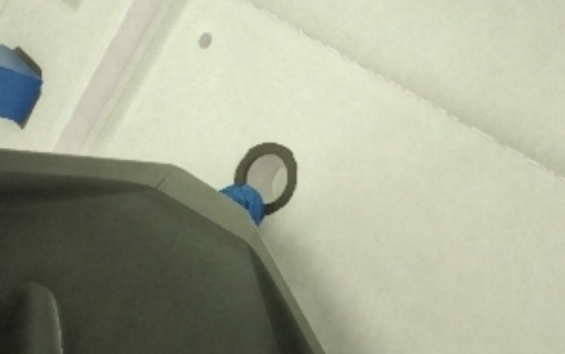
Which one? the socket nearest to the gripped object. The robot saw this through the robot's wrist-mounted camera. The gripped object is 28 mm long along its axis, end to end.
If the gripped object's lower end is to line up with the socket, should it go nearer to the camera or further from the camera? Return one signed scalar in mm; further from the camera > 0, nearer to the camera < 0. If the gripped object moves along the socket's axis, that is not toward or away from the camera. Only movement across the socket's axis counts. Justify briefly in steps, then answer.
Leading end at [240, 208], socket at [264, 178]
Gap along the axis ≈ 4.5 mm
Pushed straight in, it lands at [255, 210]
Its miss has a component of 1.7 px further from the camera
Scale that way ≈ 4.89 px/mm
Offset = 1.7 / 4.89 = 0.3 mm
Final answer: -0.3
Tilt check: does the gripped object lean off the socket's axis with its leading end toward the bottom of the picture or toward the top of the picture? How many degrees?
14° up
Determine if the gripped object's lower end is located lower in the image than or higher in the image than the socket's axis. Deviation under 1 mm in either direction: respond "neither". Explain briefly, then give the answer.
Leading end at [240, 208], socket at [264, 178]
Gap along the axis ≈ 4.5 mm
Pushed straight in, it lands at [255, 210]
Its miss has a component of 33.4 px toward the bottom of the picture
Scale that way ≈ 5.83 px/mm
Offset = 33.4 / 5.83 = 5.7 mm
Final answer: lower
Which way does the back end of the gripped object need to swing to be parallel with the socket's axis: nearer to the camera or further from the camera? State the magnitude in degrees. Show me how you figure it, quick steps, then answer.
Leading end at [240, 208]
10 mm back along its center line: [218, 222]
If it were straight, that would be at [202, 201]
The difference has a component of 16.9 px nearer to the camera
At about 5.4 px/mm, that's 16.9 / 5.4 = 3.1 mm
Its back end leans asin(3.1 / 10) = 18° that way, so its leading end points further from the camera
Final answer: 18° further
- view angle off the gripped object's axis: 23°
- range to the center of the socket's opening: 8.6 cm
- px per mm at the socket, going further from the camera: 4.9
